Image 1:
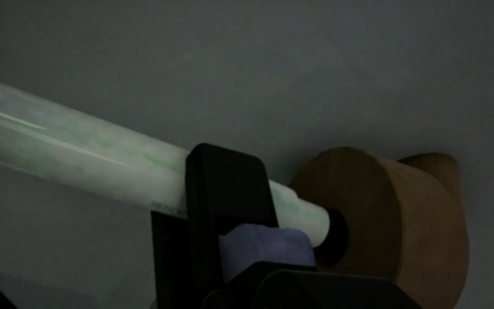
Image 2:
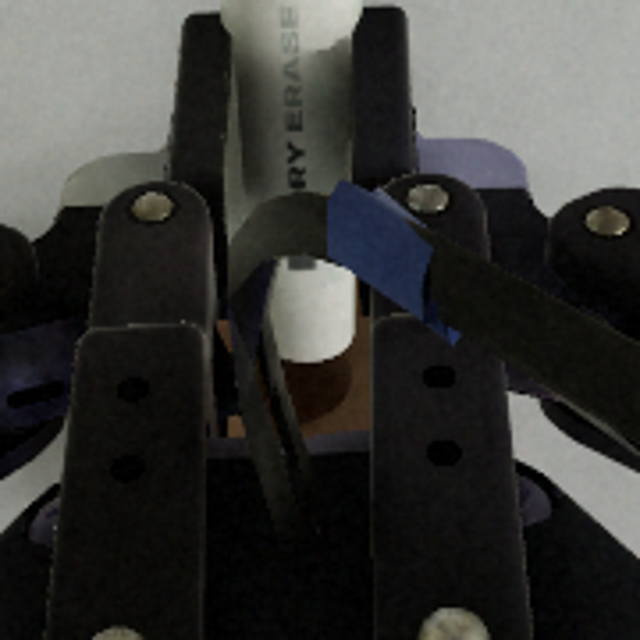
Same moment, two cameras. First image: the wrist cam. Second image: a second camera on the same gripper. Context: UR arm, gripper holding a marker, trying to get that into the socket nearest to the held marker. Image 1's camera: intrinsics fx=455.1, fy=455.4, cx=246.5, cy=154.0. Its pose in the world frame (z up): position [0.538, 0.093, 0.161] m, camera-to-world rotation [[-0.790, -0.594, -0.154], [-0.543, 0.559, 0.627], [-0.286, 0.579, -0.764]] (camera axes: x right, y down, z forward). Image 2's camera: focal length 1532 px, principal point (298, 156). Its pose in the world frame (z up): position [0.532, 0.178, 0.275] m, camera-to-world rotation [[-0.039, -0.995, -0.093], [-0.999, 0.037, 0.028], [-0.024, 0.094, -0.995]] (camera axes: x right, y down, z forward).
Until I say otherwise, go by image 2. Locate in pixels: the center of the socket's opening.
(283, 377)
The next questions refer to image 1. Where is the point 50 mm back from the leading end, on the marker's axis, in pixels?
(172, 180)
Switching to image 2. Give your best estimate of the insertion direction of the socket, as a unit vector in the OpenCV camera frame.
[0.05, 0.82, 0.56]
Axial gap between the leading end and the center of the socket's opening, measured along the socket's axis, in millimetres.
7.0 mm
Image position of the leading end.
(308, 338)
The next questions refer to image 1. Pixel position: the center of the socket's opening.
(325, 237)
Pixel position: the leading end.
(317, 227)
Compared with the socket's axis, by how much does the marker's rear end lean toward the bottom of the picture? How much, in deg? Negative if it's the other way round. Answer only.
-5
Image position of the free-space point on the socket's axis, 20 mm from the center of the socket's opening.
(277, 228)
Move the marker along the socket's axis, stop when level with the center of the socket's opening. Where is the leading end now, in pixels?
(333, 231)
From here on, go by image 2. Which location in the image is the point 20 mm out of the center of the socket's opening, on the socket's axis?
(276, 270)
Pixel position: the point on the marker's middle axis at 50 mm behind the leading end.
(291, 17)
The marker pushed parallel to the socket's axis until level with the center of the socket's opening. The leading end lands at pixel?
(310, 374)
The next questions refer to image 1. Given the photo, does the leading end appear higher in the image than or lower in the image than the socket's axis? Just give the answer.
higher
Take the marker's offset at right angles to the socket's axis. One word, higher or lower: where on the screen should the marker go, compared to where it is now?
lower
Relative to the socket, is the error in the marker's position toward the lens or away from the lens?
Toward the lens
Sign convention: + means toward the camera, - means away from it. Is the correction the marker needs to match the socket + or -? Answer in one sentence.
The correction is -.
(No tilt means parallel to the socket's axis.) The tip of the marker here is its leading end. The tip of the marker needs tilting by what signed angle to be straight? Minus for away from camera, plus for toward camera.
-4°
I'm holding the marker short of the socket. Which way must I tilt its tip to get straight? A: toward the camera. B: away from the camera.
B
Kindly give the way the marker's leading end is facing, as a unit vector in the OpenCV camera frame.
[0.84, 0.32, 0.44]
